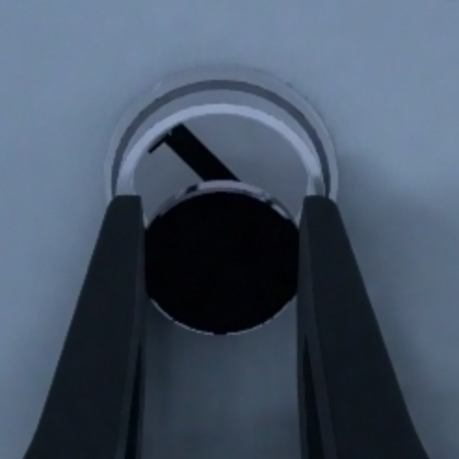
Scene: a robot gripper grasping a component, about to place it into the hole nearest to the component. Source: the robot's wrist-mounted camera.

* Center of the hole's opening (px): (220, 202)
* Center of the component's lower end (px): (221, 252)
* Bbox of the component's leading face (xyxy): [140, 177, 302, 323]
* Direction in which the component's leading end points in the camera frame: [0.00, -0.42, 0.91]
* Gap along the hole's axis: 2.0 mm
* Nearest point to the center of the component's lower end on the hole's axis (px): (220, 209)
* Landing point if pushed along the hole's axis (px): (221, 245)
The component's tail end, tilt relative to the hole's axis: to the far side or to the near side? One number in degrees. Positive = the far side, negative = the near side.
0
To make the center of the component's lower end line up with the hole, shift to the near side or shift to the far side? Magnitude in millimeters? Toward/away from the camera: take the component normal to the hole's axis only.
5.8 mm to the near side
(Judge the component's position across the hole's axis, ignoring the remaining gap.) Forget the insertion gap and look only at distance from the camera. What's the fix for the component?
Move it toward the camera.
